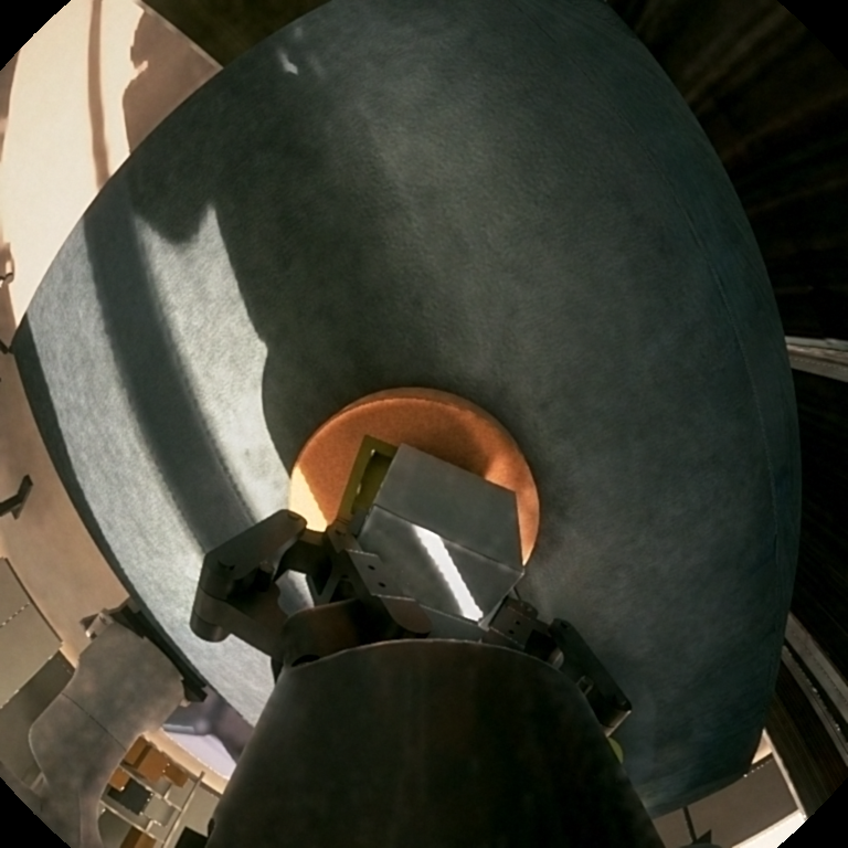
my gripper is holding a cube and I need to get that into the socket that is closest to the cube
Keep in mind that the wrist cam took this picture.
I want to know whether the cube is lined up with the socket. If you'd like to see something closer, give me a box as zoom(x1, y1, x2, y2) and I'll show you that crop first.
zoom(270, 290, 640, 660)
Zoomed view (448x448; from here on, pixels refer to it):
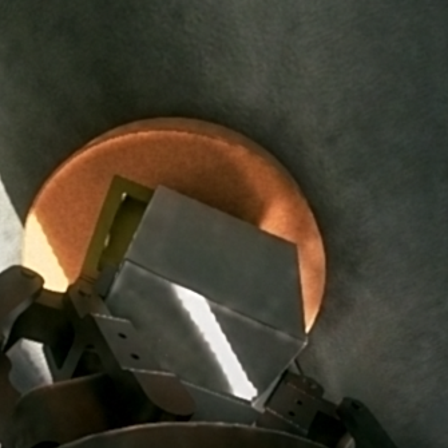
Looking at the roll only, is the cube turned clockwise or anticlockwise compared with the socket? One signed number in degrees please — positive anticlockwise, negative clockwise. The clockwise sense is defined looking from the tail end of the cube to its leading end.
-2
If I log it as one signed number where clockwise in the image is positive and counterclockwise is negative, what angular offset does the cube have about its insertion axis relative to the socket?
2°
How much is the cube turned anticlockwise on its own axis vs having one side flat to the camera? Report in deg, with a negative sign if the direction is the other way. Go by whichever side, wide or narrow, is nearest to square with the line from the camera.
-17
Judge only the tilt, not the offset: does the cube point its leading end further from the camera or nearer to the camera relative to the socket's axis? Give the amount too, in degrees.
nearer, 1°
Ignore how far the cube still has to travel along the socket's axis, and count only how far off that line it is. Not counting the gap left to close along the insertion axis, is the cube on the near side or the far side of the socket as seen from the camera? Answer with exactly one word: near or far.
near
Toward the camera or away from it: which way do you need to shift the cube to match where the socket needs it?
Away
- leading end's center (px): (198, 274)
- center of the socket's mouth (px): (167, 283)
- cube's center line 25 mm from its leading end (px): (193, 304)
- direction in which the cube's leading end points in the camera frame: [0.10, -0.28, 0.95]
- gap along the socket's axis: 8.7 mm
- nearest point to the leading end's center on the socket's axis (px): (165, 291)
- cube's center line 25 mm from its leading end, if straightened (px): (193, 302)
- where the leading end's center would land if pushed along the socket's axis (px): (199, 266)
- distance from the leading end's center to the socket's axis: 19.3 mm
